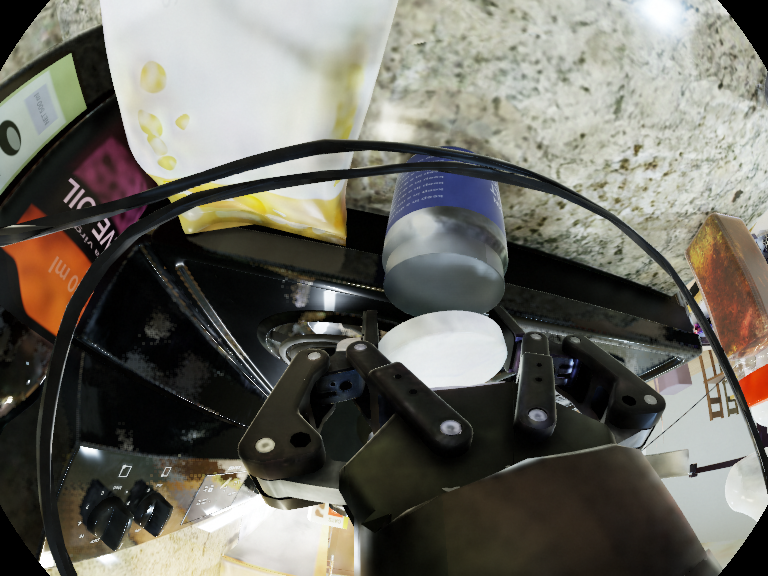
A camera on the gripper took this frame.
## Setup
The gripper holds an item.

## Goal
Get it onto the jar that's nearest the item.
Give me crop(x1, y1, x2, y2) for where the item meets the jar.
crop(320, 210, 550, 440)
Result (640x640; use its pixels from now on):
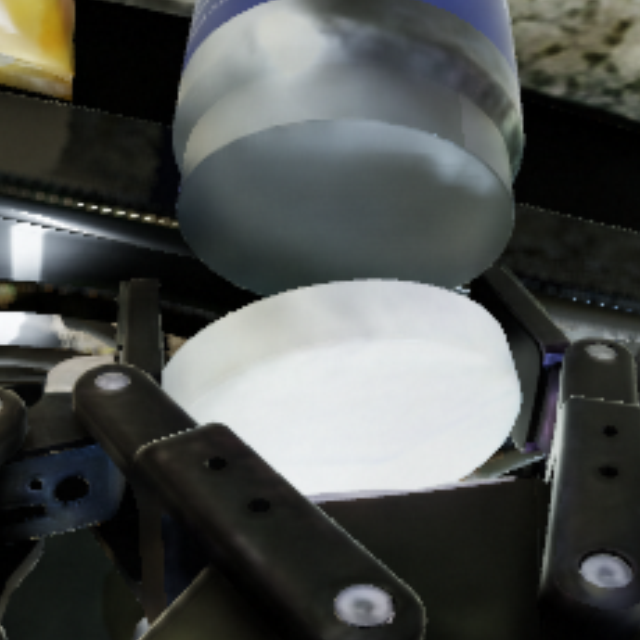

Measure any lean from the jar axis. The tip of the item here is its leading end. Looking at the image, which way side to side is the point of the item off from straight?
Left

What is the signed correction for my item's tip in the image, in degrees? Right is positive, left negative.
12°
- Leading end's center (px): (334, 395)
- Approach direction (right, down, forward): [0.14, -0.83, 0.54]
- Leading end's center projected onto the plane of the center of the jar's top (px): (339, 297)
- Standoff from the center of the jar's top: 21 mm

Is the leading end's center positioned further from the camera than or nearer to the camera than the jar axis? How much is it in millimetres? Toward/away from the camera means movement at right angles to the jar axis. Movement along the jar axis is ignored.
23 mm further

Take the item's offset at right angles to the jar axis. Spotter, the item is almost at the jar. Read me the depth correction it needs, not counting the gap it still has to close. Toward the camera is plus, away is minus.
+23 mm
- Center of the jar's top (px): (345, 232)

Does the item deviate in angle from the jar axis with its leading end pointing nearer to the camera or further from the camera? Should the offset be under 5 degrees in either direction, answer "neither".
Further
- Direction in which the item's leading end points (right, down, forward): [-0.04, -0.71, 0.70]

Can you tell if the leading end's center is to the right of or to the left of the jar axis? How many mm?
0 mm
